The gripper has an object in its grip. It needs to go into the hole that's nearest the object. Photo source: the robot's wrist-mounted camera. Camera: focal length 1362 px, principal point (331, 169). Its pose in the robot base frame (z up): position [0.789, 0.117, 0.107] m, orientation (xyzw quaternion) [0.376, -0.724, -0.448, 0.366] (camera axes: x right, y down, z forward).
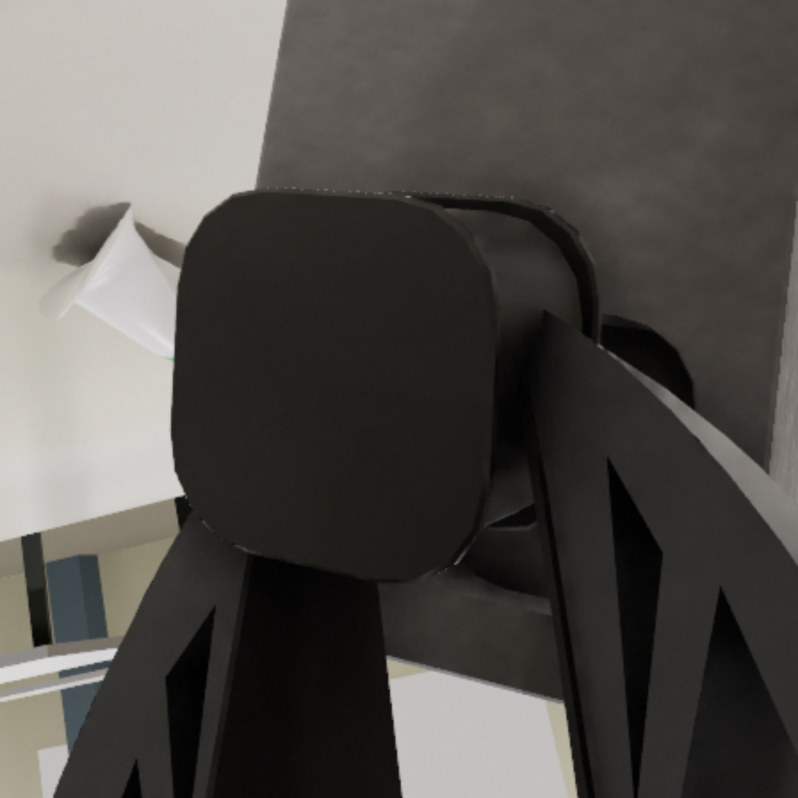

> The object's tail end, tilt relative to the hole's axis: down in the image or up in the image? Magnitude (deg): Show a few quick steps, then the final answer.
Leading end at (452, 354)
20 mm back along its center line: (326, 378)
If it were straight, that would be at (348, 326)
The difference has a component of 54.6 px down in the image
At about 14.04 px/mm, that's 54.6 / 14.04 = 3.9 mm
Its tail end leans asin(3.9 / 20) = 11° that way, so its leading end points up in the image
So: 11 deg down
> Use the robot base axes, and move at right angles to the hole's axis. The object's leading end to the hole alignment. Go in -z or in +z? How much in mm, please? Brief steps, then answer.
Move down in the image ≈ 7.7 mm, along [0.00, 0.41, 0.91]
Move away from the camera ≈ 0.5 mm, along [0.00, 0.91, -0.41]
z: 7.7 × 0.91 + 0.5 × -0.41 = 6.8 mm
So: 6.8 mm +z
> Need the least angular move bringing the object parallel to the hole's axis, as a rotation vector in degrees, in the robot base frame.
[0, 9, -8]
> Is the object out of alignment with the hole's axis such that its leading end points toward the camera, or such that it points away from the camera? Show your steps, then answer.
Leading end at (452, 354)
20 mm back along its center line: (326, 378)
If it were straight, that would be at (348, 326)
The difference has a component of 15.5 px away from the camera
At about 12.39 px/mm, that's 15.5 / 12.39 = 1.3 mm
Its tail end leans asin(1.3 / 20) = 4° that way, so its leading end points toward the camera
So: Toward
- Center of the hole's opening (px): (539, 455)
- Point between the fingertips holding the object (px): (384, 333)
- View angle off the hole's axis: 18 deg
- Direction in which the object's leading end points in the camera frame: [0.53, 0.03, 0.85]
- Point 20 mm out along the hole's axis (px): (468, 448)
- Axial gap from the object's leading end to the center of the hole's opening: 28.4 mm
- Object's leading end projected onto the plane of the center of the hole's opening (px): (556, 381)
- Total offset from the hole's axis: 7.7 mm
